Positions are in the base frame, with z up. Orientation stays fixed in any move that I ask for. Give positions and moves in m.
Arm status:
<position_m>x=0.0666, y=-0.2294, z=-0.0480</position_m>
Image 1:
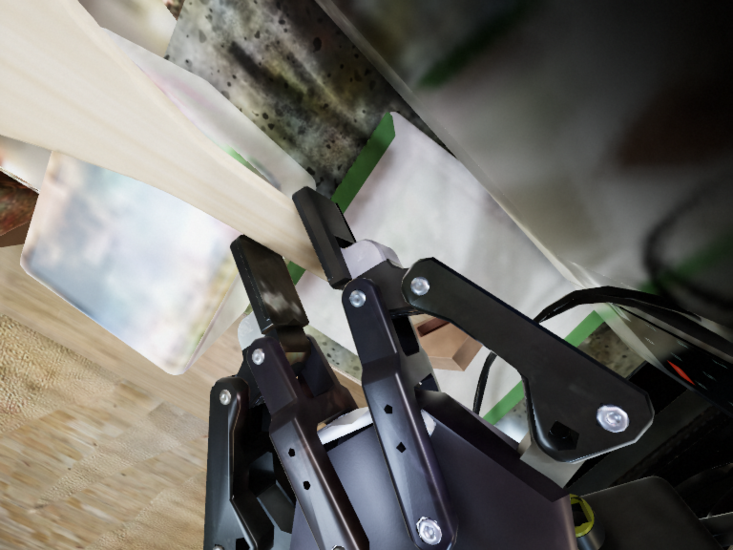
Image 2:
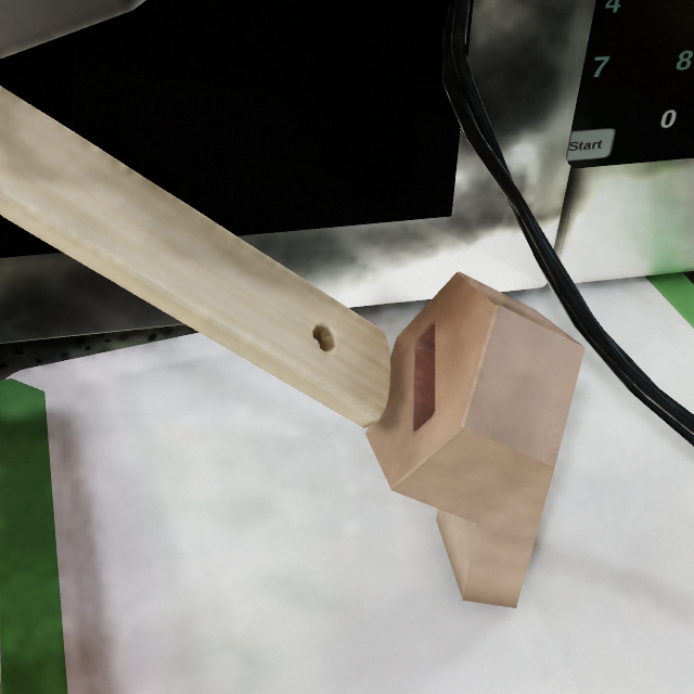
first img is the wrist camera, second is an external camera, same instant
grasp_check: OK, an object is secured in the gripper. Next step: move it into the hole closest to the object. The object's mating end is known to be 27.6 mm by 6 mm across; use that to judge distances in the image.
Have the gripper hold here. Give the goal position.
x=0.0666, y=-0.2294, z=-0.0480
